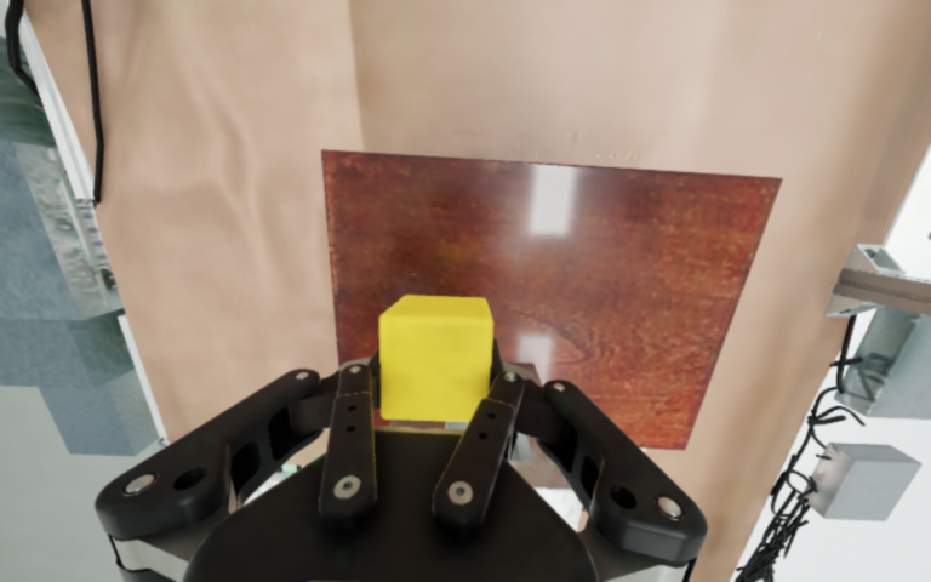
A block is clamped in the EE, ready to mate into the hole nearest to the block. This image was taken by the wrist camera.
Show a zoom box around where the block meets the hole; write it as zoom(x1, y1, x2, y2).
zoom(200, 180, 560, 540)
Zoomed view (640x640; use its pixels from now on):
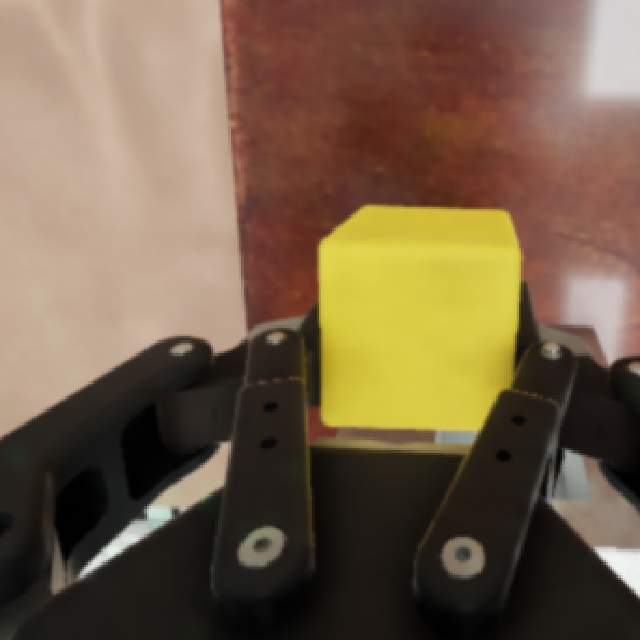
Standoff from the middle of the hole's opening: 36.0 mm
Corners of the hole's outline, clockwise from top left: [441, 387], [566, 393], [592, 501], [429, 493]
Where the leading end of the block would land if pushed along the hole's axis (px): [423, 476]
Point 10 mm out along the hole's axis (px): [508, 413]
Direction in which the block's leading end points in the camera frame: [-0.04, 0.99, 0.16]
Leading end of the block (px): [425, 382]
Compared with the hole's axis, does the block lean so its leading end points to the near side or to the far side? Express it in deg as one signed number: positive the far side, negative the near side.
-7.7
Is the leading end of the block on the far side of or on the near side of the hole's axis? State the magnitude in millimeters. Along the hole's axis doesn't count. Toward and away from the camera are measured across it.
Near side, 19.4 mm
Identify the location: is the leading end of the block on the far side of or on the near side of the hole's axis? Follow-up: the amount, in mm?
Near side, 19.4 mm
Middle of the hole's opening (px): [507, 436]
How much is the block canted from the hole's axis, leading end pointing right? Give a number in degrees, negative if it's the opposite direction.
0.4
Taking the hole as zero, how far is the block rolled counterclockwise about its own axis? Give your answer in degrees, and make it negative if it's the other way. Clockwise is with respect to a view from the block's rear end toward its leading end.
0.1
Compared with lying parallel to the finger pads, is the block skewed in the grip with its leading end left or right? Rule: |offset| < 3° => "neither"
neither
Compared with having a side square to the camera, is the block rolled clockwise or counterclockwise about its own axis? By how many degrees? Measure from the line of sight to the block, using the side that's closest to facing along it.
Clockwise, 5.0°
